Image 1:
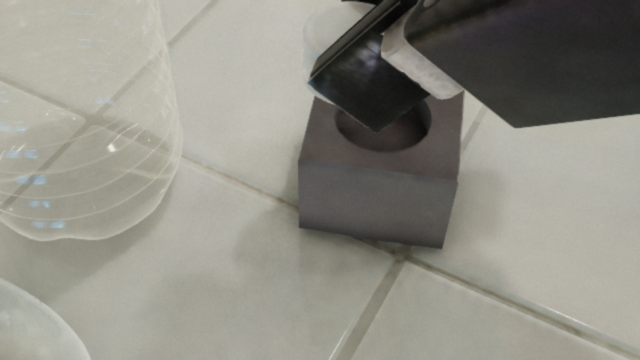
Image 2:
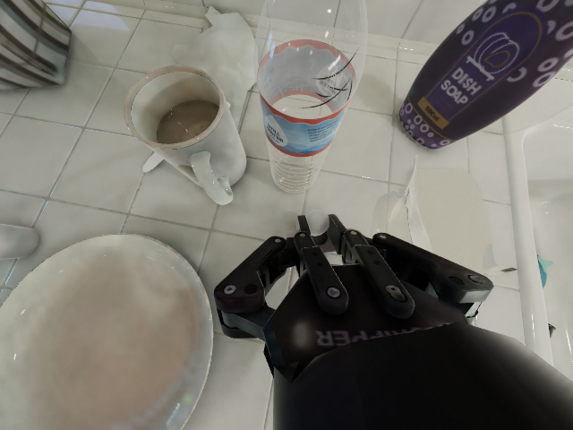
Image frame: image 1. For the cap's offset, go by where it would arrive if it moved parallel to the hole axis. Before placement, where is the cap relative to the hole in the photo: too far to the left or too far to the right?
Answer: It's too far to the left.
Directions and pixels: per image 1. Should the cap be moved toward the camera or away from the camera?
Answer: away from the camera
